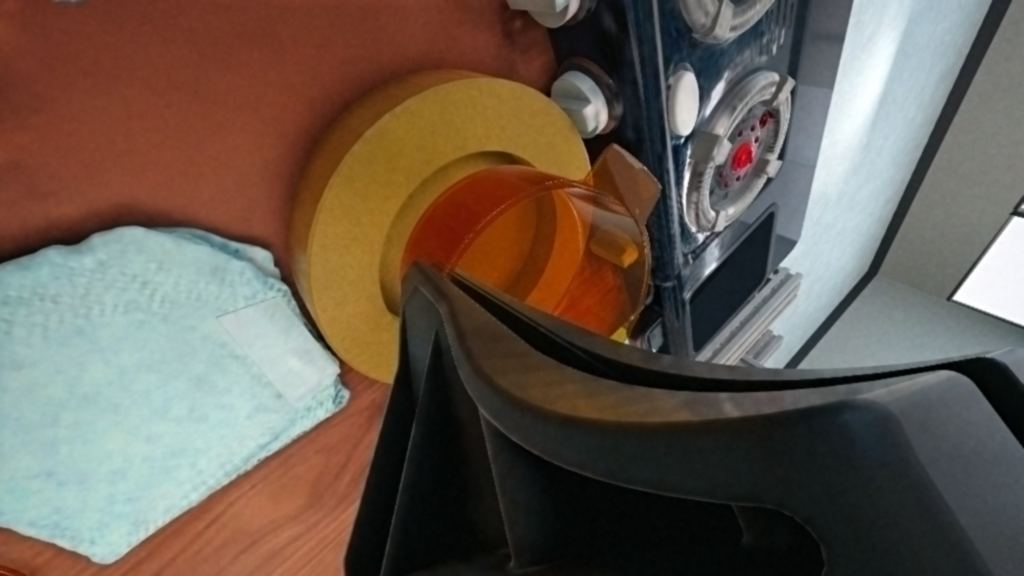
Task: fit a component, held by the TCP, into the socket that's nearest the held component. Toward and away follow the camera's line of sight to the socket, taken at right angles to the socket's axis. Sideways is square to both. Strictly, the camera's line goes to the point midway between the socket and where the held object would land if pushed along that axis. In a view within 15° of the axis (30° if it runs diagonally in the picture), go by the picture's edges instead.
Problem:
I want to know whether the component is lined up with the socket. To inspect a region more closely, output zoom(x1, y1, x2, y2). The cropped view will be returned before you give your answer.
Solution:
zoom(300, 70, 640, 410)
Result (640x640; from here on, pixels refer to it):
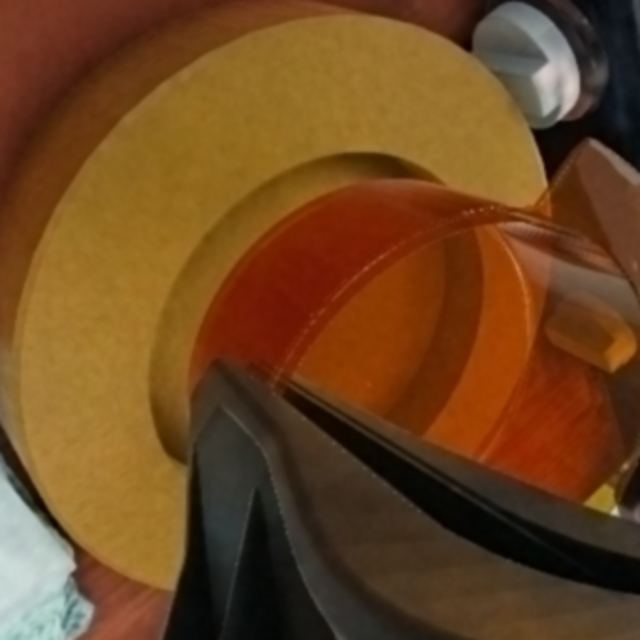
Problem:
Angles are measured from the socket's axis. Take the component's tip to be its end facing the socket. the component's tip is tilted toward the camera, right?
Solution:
no
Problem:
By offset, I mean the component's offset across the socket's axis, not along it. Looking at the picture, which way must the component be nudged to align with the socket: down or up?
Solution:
Down
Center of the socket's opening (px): x=337, y=350
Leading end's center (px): x=378, y=376
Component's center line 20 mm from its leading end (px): x=427, y=415
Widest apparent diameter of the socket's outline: 393 px
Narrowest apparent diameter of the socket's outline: 295 px
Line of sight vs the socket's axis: 43°
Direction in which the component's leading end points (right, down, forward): [-0.50, -0.41, 0.77]
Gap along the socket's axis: 1.5 cm
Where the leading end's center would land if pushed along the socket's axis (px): x=339, y=347
